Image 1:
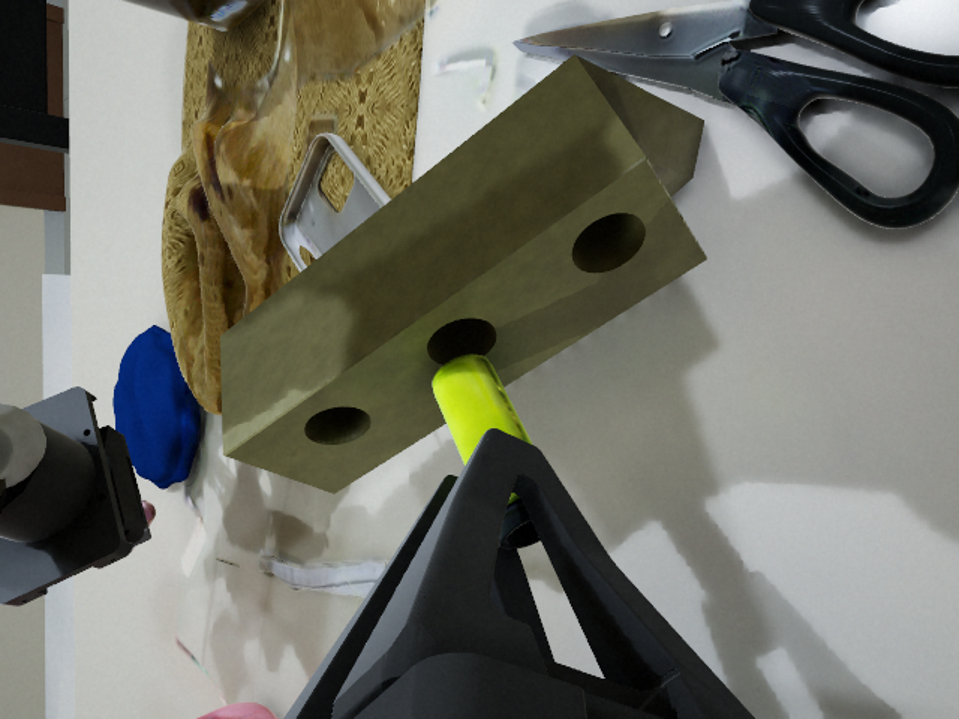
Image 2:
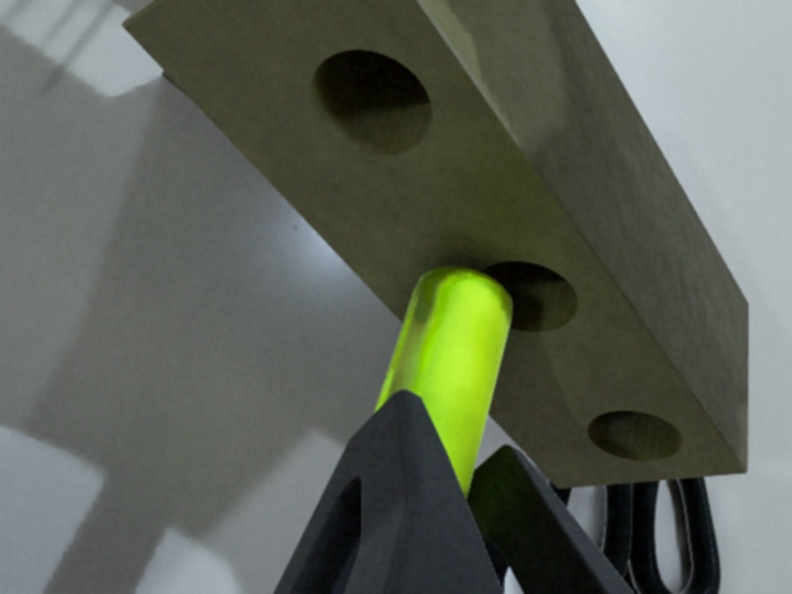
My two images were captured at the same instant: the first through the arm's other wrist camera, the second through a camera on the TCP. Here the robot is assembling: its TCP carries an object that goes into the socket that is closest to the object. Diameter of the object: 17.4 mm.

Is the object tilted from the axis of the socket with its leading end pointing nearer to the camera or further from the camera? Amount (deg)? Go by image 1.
nearer, 2°
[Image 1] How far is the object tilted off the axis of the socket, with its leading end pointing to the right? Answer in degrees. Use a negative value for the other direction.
-7
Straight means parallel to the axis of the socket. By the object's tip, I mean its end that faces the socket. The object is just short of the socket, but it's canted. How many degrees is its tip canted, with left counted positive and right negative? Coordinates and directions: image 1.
+7°
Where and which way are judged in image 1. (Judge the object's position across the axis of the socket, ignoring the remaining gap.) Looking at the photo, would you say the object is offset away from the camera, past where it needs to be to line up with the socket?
Yes
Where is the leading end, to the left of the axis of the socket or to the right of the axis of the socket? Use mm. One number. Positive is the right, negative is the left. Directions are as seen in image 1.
-2.8
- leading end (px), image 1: (460, 373)
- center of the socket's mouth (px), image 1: (462, 342)
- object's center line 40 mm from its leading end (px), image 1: (520, 500)
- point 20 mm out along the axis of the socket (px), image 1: (481, 404)
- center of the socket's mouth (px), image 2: (523, 298)
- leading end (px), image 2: (466, 292)
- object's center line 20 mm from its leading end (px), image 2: (436, 393)
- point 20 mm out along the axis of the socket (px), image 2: (502, 392)
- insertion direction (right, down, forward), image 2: [0.27, -0.75, 0.61]
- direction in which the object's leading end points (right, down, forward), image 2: [0.28, -0.82, 0.50]
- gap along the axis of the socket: 2.2 mm
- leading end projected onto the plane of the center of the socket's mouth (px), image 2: (468, 283)
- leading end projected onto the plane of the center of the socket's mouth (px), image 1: (458, 367)
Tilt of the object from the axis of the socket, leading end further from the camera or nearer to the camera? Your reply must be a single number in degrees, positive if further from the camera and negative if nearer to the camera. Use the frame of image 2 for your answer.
-7
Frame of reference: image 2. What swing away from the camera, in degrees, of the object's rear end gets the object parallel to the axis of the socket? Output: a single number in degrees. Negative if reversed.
-7
